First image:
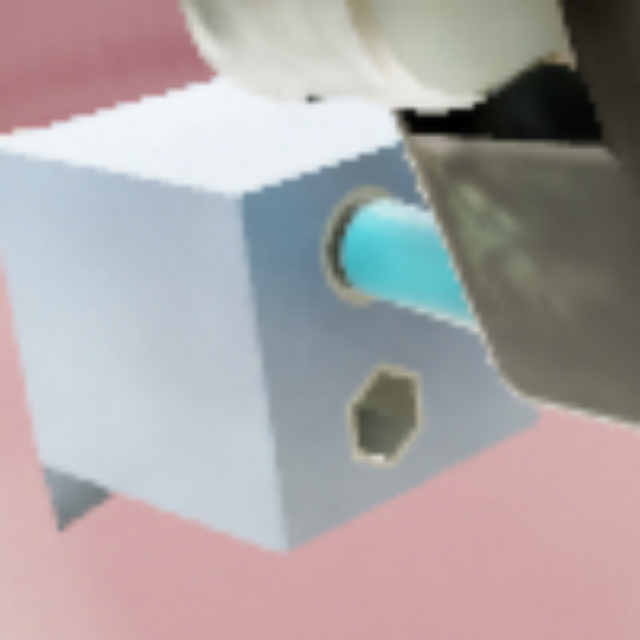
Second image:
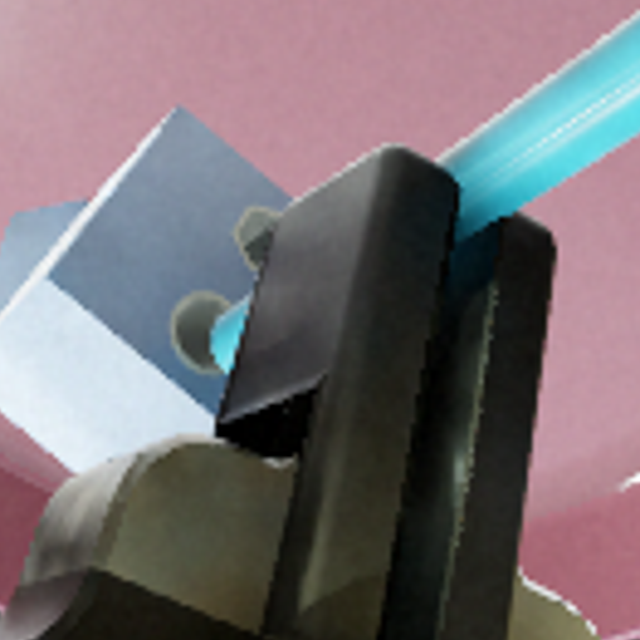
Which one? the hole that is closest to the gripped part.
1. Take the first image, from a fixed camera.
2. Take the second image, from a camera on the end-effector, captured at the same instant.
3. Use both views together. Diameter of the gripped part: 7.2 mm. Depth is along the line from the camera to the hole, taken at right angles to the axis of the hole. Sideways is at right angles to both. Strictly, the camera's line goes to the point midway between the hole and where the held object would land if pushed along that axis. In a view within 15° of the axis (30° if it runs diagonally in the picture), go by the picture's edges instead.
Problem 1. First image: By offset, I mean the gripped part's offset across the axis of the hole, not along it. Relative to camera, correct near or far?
Far
